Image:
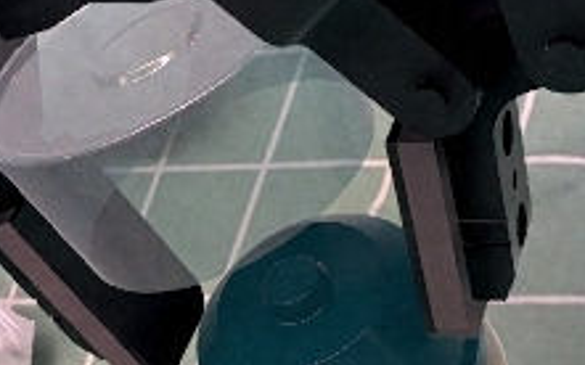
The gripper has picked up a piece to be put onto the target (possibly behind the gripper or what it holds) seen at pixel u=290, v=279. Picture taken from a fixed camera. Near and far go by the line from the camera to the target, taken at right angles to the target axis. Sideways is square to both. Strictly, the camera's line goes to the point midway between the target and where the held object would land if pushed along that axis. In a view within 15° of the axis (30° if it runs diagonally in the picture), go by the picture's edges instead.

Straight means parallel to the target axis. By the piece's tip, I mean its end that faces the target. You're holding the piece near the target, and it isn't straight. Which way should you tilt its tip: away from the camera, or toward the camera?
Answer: away

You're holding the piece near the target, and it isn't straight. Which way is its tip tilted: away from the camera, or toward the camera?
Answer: toward

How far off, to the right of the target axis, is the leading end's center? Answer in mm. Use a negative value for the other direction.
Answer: +0.2
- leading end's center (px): x=229, y=181
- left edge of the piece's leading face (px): x=91, y=266
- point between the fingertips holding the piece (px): x=316, y=326
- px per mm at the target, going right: 6.2
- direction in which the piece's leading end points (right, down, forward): [0.43, 0.69, 0.59]
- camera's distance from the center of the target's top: 25.6 cm
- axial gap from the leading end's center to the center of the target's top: 24.8 mm
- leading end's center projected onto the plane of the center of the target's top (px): x=291, y=277
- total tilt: 15 degrees
